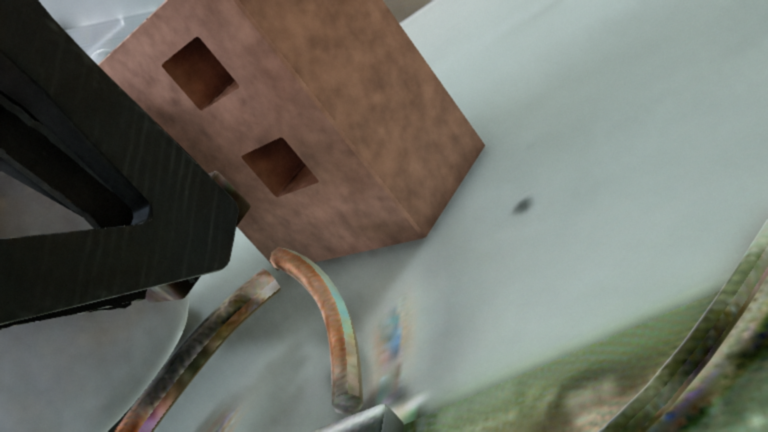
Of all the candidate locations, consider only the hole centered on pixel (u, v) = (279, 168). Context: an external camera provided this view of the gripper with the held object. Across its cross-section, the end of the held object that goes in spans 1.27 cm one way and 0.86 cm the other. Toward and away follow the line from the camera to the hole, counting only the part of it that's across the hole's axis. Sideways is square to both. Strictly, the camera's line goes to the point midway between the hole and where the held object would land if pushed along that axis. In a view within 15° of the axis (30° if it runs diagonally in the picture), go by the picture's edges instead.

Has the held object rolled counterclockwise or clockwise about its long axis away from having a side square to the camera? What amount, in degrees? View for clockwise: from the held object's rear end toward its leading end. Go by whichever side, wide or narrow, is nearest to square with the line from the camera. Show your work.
Across its leading end, its midline runs from (199, 175) to (234, 210)
Square to the camera, that would run from (197, 177) to (237, 208)
So it's rolled about 17° clockwise
Answer: Clockwise, 17°
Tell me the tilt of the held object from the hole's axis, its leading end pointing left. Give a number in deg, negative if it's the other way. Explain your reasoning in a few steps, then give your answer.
Leading end at (217, 193)
10 mm back along its center line: (183, 235)
If it were straight, that would be at (180, 232)
The difference has a component of 4.7 px right
At about 6.21 px/mm, that's 4.7 / 6.21 = 0.8 mm
Its rear end leans asin(0.8 / 10) = 5° that way, so its leading end points left
Answer: 5
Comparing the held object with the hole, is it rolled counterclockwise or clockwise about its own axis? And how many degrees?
Clockwise, 3°
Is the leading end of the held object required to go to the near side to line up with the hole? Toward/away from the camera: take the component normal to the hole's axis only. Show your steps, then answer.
Leading end at (217, 193), hole at (279, 168)
Gap along the axis ≈ 16.3 mm
Pushed straight in, it lands at (271, 136)
Its miss has a component of 18.5 px to the near side
Scale that way ≈ 2.94 px/mm
Offset = 18.5 / 2.94 = 6.3 mm
Answer: No
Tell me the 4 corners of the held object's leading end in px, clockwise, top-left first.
(182, 182), (218, 168), (253, 205), (216, 215)
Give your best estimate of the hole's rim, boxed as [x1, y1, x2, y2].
[240, 136, 319, 197]
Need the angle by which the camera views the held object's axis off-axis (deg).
63°
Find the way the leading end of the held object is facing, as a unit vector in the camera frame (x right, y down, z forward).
[0.43, -0.72, 0.55]
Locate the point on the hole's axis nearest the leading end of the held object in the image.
(228, 225)
